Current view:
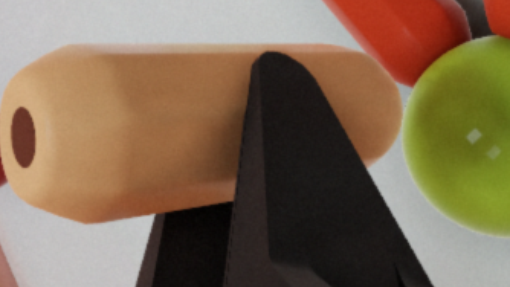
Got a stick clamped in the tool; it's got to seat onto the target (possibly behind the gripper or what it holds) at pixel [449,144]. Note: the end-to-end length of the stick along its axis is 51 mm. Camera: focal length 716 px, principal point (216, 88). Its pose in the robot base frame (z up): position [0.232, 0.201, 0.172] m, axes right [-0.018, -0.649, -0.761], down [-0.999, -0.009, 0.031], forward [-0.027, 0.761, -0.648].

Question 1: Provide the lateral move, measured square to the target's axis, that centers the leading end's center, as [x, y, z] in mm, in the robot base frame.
[-6.4, -1.4, 0.0]

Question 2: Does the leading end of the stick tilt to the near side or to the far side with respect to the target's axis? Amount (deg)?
3 degrees to the near side

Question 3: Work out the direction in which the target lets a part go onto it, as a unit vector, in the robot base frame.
[0.00, 0.00, -1.00]

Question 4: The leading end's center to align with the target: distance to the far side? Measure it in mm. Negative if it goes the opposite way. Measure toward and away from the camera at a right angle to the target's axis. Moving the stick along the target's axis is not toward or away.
-0.5

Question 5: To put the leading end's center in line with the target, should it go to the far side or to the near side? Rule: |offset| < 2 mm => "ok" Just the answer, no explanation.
ok

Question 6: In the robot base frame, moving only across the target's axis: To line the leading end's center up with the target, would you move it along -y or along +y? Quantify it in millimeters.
1.4 mm -y

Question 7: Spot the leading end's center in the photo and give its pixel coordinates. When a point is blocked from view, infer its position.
(367, 109)

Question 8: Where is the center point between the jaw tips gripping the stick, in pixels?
(237, 95)

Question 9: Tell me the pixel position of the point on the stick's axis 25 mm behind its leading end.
(227, 120)

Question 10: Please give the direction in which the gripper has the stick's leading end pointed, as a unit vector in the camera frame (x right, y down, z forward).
[0.79, -0.04, 0.61]

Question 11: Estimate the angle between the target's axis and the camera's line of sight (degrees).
32

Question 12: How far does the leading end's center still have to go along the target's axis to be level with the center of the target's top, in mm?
18.5 mm

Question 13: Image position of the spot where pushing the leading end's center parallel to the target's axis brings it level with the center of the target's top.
(441, 103)

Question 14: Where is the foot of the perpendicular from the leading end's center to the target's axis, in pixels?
(376, 155)

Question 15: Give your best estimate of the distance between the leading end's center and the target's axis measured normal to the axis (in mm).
6.5
